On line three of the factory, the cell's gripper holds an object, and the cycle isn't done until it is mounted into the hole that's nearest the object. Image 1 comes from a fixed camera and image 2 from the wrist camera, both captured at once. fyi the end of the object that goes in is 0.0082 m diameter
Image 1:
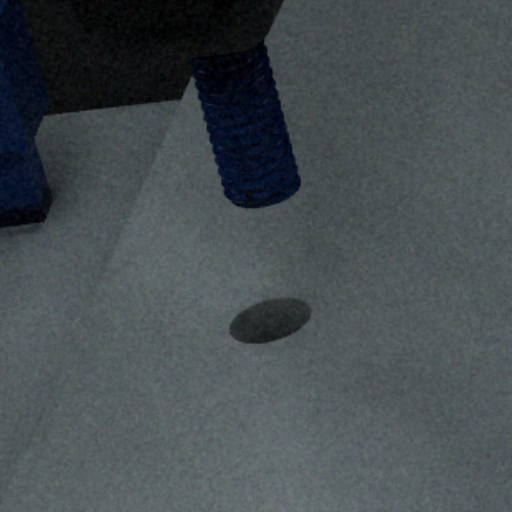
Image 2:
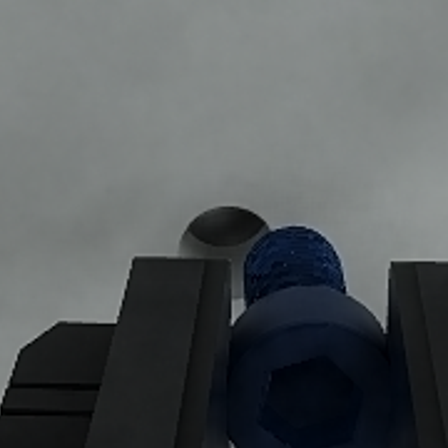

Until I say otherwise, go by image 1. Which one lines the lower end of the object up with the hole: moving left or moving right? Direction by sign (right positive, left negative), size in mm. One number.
-3.2
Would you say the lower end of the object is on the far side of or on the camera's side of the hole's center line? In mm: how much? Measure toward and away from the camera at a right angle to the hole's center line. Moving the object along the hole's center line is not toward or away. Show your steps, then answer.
Image 1: leading end at [263, 190], hole at [270, 319]
Image 2: leading end at [292, 272], hole at [227, 254]
Let g be the gap along the axis, d the offset away from image 1's camera, and s the offset to the right in image 1
s ≈ 3.2 mm
In image 1 it looks 13.1 mm out along the axis: 0.87 g + 0.48 d = 13.1
In image 2 it looks 5.2 mm across the axis (right is positive): -0.96 d - 0.28 s = 5.2
Solving: g = 18.6 mm, d = -6.4 mm
So: 6.4 mm to the camera's side
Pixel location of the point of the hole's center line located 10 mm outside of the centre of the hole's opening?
[246, 240]
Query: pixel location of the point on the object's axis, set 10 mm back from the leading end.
[240, 107]
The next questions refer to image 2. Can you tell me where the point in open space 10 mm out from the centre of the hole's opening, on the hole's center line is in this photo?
[230, 294]
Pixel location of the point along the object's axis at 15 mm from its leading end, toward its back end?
[301, 340]
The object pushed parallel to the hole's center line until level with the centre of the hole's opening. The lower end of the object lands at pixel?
[282, 200]
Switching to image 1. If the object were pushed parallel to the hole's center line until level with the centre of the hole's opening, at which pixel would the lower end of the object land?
[306, 339]
